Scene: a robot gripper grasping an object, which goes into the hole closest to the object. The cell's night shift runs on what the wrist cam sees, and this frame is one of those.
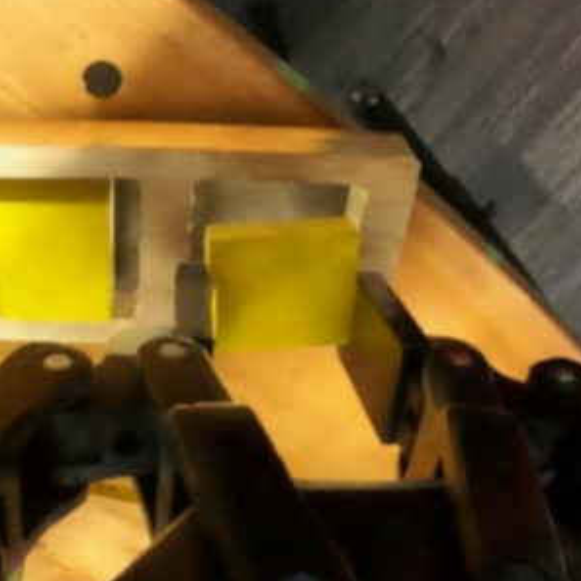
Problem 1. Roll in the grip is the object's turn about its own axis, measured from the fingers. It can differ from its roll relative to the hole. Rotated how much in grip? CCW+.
+7°

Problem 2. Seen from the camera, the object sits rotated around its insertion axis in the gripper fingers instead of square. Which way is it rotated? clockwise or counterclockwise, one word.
counterclockwise

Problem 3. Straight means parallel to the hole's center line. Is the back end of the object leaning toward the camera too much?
Yes

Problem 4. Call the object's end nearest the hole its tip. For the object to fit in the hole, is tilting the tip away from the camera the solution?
No

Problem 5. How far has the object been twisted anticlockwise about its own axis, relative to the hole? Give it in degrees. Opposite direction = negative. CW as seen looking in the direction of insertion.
6

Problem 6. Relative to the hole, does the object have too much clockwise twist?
No.

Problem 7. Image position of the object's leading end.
(276, 275)

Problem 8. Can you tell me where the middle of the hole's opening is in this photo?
(272, 255)

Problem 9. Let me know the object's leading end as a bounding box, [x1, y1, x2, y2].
[202, 215, 348, 333]

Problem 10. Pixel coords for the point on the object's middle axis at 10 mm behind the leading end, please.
(283, 293)

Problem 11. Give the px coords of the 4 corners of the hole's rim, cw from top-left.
(193, 178), (367, 185), (339, 322), (183, 320)

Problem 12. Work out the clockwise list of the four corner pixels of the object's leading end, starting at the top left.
(202, 224), (348, 215), (345, 323), (207, 333)

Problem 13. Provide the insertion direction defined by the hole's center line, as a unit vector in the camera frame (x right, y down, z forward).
[0.02, -0.52, 0.85]

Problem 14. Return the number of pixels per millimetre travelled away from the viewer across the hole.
3.6

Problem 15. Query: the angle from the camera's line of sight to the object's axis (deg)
24 deg

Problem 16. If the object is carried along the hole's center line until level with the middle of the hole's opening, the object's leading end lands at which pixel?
(271, 254)
